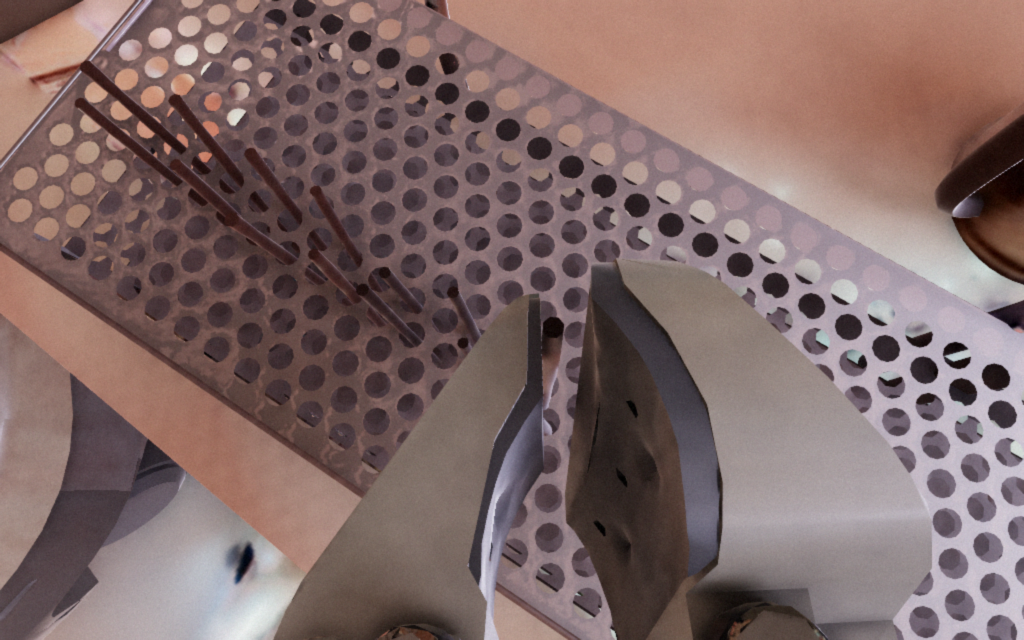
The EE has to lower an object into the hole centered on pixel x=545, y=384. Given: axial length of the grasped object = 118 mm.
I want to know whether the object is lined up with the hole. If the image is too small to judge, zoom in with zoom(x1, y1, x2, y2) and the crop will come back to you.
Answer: zoom(480, 340, 600, 460)
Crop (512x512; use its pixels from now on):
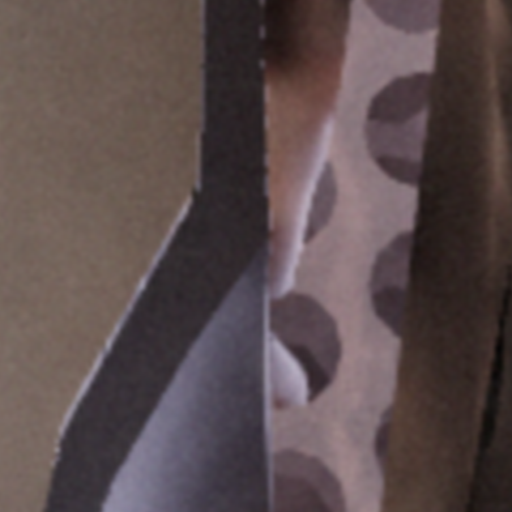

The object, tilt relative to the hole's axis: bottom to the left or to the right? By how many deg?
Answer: 0 deg

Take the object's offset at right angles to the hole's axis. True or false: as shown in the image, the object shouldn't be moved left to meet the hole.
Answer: True

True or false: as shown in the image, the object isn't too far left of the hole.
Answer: False

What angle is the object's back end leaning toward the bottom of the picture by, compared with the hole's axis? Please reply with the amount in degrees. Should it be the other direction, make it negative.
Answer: 2

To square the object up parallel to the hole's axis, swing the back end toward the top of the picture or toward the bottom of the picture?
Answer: up

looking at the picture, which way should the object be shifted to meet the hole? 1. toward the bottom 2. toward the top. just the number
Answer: 2

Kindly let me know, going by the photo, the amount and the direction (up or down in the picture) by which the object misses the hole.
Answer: Down, 6.3 mm

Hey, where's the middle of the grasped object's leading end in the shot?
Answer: [269, 276]

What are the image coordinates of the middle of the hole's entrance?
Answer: [279, 191]

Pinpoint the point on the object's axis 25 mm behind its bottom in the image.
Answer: [274, 242]

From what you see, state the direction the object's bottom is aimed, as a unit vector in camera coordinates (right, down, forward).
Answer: [0.03, 0.20, 0.98]

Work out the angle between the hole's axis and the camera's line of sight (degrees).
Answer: 8

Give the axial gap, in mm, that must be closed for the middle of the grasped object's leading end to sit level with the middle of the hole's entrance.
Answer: Unclear from nearly end-on: about 0 to 10 mm. A side view would help.

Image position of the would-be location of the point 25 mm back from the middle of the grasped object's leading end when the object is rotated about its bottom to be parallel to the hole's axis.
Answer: [272, 230]

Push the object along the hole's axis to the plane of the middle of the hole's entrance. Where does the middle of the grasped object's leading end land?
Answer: [269, 282]

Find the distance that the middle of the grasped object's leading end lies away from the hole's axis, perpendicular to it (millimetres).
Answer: 6.3
